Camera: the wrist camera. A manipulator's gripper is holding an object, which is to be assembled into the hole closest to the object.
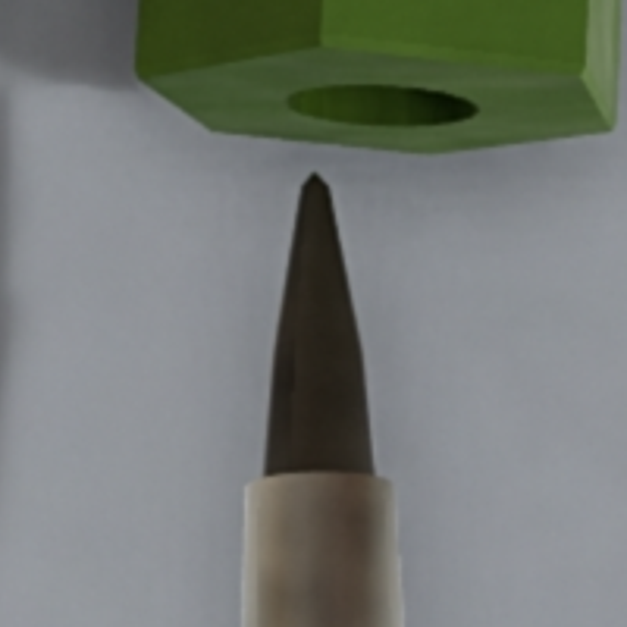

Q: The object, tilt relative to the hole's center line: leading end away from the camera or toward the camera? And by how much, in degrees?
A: away, 9°
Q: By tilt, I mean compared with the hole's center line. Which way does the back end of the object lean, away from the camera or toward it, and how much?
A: Toward the camera, 9 degrees.
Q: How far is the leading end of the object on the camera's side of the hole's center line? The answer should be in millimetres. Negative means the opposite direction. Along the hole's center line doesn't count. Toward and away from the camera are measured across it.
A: 3.5
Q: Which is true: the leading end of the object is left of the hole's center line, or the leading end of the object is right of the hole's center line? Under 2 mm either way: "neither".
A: left
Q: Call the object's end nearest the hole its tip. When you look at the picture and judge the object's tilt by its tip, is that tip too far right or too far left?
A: The tip is too far left.
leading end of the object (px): (314, 170)
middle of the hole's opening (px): (381, 106)
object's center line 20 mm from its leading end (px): (321, 549)
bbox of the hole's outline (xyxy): [285, 84, 478, 126]
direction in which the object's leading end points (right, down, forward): [-0.01, -0.96, 0.27]
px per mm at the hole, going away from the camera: 3.9
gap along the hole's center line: 4.3 mm
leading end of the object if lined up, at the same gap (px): (377, 185)
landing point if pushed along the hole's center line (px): (318, 89)
